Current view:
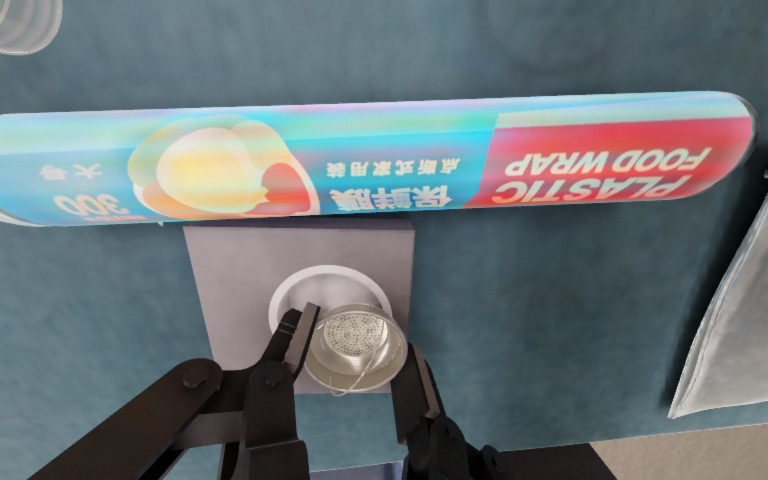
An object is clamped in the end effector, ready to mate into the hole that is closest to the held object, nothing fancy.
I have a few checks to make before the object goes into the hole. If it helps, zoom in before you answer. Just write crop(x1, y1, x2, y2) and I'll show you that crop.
crop(190, 180, 490, 480)
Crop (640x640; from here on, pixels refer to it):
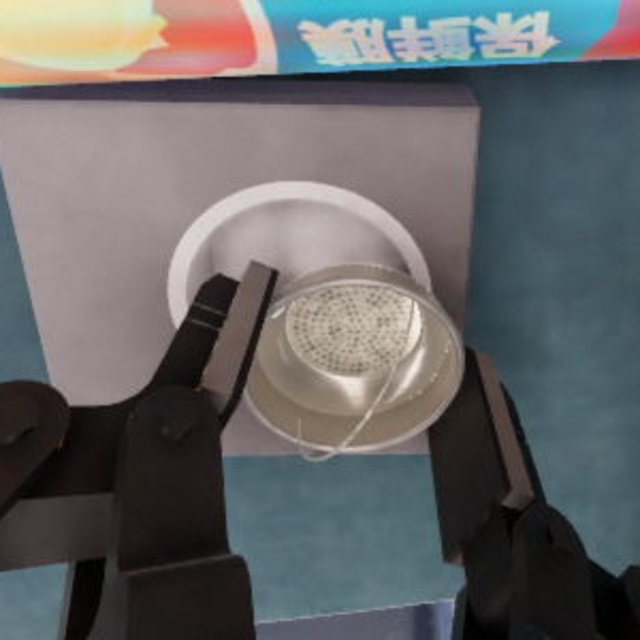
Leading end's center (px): (354, 325)
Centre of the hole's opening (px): (301, 302)
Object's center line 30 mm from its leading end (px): (350, 434)
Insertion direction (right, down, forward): [-0.03, -0.29, 0.95]
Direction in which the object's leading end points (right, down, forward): [-0.08, -0.35, 0.93]
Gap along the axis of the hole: 1.4 mm
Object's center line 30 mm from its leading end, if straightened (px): (342, 428)
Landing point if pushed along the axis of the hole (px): (355, 321)

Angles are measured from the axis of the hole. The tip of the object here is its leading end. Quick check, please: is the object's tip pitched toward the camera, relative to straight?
Yes

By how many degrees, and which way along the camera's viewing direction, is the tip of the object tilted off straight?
2.5° toward the camera

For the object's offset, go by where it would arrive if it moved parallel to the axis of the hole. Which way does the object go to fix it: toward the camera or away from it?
Toward the camera, 3.3 mm.

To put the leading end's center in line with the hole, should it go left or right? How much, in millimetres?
Left, 14.4 mm

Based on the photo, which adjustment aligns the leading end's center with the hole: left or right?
Left

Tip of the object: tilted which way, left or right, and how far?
3.4° to the left

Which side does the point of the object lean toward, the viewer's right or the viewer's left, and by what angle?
The viewer's left, 3.4°
